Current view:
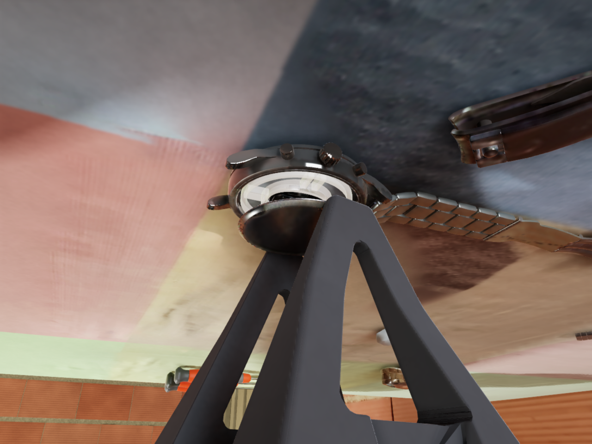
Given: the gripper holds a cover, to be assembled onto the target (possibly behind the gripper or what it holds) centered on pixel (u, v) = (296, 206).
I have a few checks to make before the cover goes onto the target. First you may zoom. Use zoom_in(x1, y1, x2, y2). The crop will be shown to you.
zoom_in(210, 120, 400, 310)
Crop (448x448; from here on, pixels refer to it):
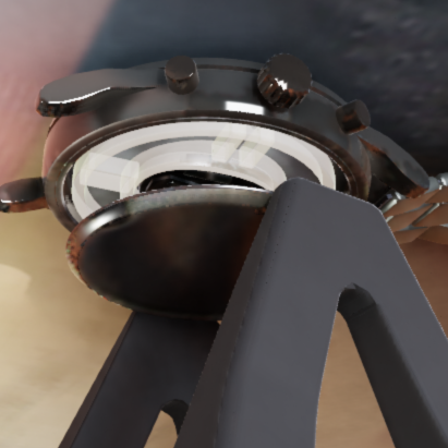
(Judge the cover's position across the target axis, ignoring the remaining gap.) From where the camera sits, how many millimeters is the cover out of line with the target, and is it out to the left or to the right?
1.0 mm, to the right
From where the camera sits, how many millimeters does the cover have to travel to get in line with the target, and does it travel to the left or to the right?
1.0 mm, to the left
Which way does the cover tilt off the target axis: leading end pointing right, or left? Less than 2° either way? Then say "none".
none
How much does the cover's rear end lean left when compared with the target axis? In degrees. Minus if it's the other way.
-1
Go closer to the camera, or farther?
Closer.
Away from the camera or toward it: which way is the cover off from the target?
away
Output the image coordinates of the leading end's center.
(210,252)
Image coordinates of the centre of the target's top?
(203,203)
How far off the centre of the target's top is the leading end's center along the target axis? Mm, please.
5.5 mm
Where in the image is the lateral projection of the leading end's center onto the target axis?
(203,239)
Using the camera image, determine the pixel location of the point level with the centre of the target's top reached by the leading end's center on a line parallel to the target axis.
(210,217)
